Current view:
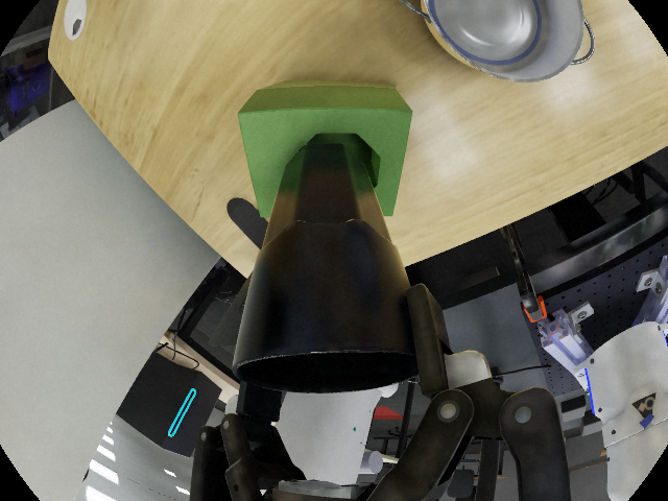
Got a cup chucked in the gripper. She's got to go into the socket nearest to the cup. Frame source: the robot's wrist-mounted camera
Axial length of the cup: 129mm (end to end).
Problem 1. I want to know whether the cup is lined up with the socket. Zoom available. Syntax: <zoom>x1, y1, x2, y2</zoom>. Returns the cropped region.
<zoom>140, 91, 550, 501</zoom>
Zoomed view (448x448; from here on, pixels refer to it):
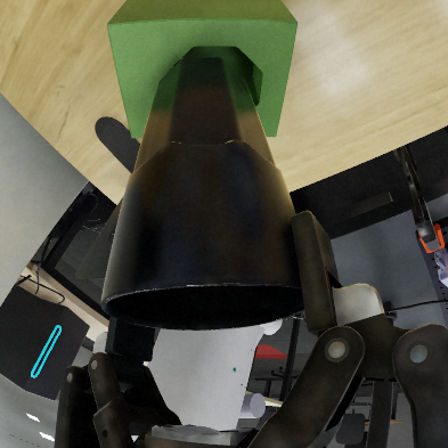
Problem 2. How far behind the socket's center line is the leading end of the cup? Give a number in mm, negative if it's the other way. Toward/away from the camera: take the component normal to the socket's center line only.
1
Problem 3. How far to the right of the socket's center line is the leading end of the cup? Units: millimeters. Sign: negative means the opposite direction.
-8
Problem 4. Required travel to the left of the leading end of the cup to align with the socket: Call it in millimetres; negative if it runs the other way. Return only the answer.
-8
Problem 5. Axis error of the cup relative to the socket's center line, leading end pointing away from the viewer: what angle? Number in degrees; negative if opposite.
-1
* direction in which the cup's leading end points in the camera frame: [-0.05, -0.78, 0.63]
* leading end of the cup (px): (202, 93)
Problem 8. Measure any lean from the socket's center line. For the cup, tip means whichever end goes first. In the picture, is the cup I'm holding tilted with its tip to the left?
Yes
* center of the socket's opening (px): (214, 88)
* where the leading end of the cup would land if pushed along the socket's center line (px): (202, 89)
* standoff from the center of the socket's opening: 4 mm
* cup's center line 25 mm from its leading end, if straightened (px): (201, 118)
